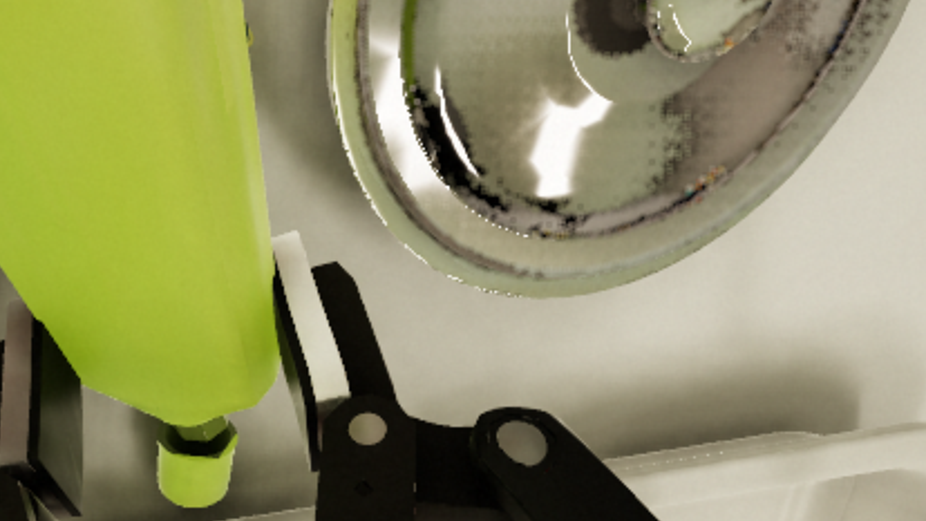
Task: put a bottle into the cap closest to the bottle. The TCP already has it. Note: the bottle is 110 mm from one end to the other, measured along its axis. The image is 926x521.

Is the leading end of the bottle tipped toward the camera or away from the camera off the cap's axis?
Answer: away
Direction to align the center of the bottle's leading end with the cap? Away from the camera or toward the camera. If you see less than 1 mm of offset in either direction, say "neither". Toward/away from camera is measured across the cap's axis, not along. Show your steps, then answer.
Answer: Leading end at (200, 414), cap at (197, 434)
Gap along the axis ≈ 6.0 mm
Pushed straight in, it lands at (198, 433)
Its miss has a component of 0.8 px away from the camera
Scale that way ≈ 2.65 px/mm
Offset = 0.8 / 2.65 = 0.3 mm
Answer: neither
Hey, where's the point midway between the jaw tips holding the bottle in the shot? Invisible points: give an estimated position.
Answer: (158, 287)
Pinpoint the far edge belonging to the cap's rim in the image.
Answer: (199, 413)
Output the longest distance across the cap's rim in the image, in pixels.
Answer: 67 px
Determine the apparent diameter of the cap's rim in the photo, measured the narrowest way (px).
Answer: 43 px
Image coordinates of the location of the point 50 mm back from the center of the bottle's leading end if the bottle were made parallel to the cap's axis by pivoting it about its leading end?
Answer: (220, 209)
